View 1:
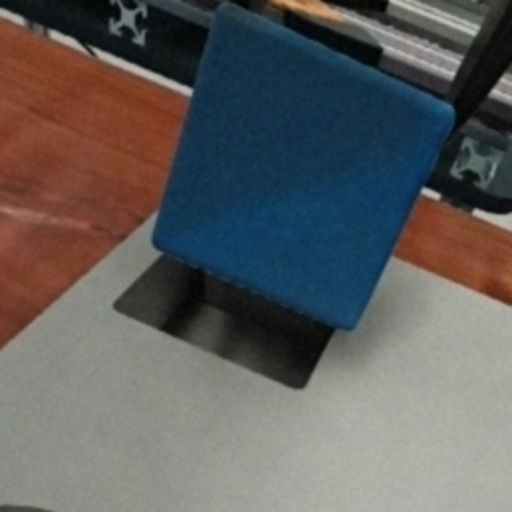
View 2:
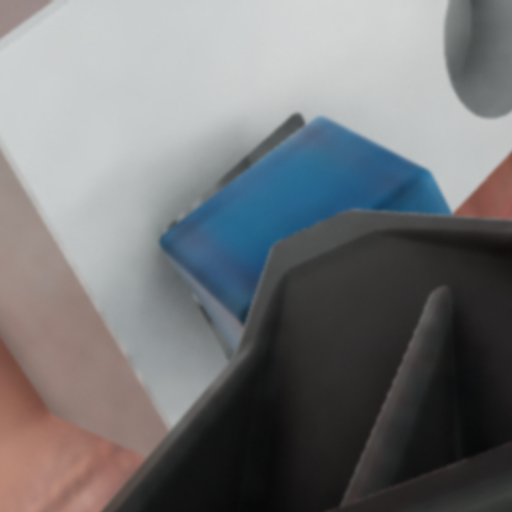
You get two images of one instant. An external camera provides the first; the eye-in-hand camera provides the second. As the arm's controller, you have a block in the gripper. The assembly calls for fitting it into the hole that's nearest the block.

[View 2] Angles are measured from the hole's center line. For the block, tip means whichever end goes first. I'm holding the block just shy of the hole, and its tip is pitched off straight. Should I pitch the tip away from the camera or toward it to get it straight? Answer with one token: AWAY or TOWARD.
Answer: TOWARD

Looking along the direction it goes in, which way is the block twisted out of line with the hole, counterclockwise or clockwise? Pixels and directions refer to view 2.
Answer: It's twisted 6° counterclockwise out of line.

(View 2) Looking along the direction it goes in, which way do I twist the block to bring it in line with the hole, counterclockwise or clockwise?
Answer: Twist it 6° clockwise.

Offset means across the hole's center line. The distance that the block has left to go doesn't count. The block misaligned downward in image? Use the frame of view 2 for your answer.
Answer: No

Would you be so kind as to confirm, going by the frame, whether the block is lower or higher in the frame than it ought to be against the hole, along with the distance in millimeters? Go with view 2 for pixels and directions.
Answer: Higher, 0.6 mm

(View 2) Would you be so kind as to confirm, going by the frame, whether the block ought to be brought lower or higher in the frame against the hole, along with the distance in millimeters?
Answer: Lower, 0.6 mm

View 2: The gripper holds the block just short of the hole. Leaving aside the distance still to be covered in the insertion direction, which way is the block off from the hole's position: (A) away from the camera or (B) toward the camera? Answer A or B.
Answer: B

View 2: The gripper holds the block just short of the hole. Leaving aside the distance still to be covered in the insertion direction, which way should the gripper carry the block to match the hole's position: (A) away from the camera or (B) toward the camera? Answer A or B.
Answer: A

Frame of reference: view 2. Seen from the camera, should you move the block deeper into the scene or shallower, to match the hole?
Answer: Deeper

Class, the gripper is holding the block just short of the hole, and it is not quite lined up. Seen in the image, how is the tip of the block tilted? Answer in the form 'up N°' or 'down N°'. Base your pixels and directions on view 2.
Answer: up 13°

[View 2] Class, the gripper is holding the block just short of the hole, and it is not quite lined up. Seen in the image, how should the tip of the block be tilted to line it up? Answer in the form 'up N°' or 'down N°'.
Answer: down 13°

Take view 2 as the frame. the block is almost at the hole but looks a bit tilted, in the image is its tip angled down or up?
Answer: its tip is angled up.
